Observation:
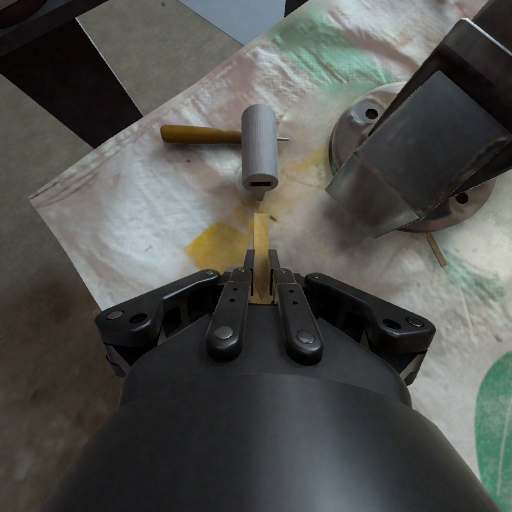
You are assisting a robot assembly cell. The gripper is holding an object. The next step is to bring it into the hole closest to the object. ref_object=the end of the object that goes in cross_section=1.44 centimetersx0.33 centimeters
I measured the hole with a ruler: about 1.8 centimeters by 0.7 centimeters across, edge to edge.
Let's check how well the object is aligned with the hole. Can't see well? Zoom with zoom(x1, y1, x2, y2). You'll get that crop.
zoom(200, 160, 320, 280)
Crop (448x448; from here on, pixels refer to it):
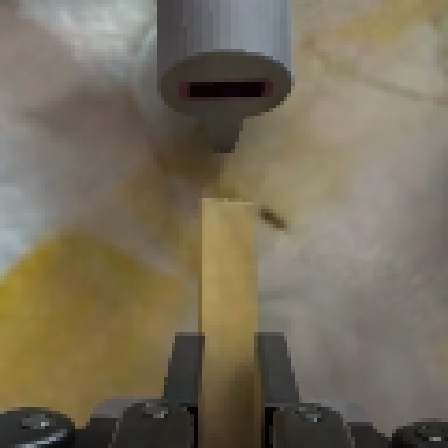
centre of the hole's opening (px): (225, 90)
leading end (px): (226, 200)
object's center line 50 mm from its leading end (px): (229, 410)
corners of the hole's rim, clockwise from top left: (185, 83), (265, 81), (263, 96), (186, 98)
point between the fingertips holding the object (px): (228, 380)
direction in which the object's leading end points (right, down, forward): [-0.01, -0.99, 0.15]
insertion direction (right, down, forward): [-0.02, -0.99, 0.13]
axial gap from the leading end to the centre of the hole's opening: 23.0 mm
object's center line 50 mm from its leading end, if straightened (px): (232, 410)
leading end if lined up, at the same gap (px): (228, 186)
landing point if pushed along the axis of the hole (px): (224, 109)
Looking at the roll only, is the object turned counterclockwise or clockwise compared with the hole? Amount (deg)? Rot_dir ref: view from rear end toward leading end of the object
Unclear from this view: somewhere between 31° clockwise and 3° clockwise. I'd look again from closer, or from another side.
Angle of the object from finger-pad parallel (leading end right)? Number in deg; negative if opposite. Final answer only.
-2
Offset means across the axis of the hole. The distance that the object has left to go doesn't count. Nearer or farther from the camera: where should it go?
nearer
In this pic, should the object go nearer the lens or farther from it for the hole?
Nearer
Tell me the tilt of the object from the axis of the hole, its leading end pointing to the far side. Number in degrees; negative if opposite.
1
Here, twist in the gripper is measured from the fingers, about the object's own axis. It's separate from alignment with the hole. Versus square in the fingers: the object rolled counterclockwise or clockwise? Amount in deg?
Can't tell exactly from this view: somewhere between 30° clockwise and 2° clockwise. A closer look or another angle would help.
